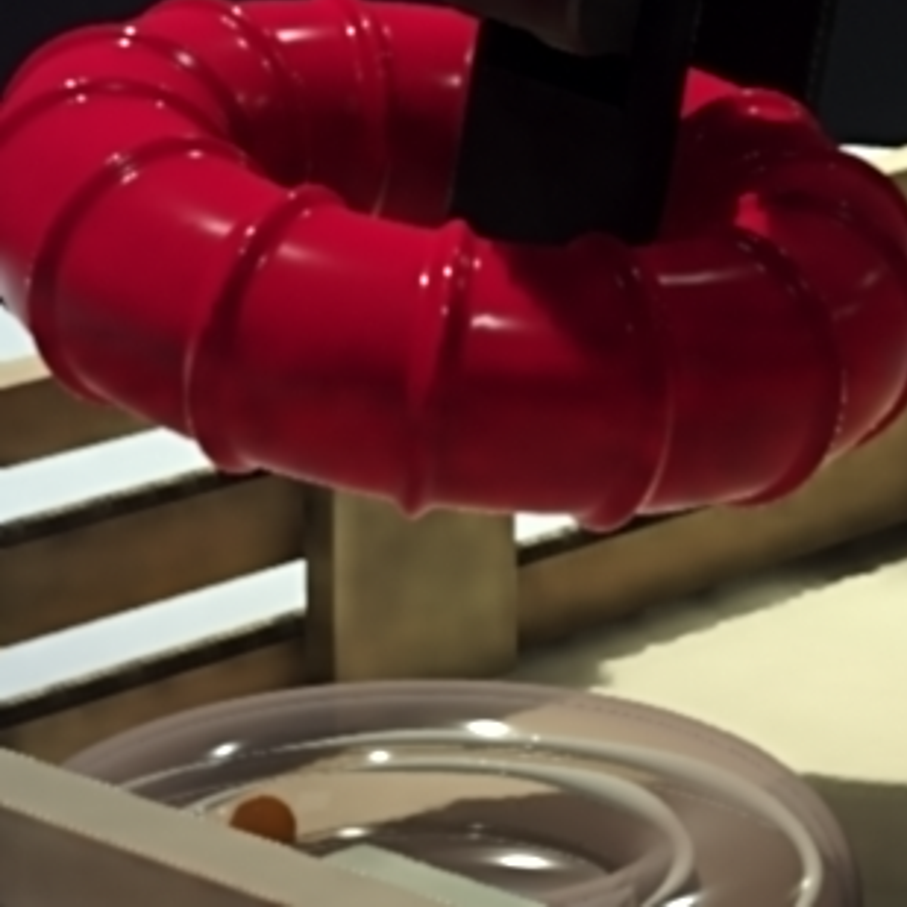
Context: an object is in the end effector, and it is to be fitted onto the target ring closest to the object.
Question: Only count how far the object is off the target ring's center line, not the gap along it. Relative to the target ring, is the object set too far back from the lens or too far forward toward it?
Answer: Too far back from the lens, 26 mm.
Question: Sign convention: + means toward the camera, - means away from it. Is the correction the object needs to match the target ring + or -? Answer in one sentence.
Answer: The correction is +.
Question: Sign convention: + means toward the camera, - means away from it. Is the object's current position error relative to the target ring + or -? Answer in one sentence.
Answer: The error is -.
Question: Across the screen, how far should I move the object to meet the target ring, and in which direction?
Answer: 2 mm to the left
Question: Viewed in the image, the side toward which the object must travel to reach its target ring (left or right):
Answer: Left
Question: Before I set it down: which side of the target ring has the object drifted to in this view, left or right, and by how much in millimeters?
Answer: Right, 2 millimeters
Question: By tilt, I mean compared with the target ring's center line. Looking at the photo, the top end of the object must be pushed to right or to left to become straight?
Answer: left
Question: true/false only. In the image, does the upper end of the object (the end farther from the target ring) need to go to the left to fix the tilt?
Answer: true
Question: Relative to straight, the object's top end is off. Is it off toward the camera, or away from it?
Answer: toward
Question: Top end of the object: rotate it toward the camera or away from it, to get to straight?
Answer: Away
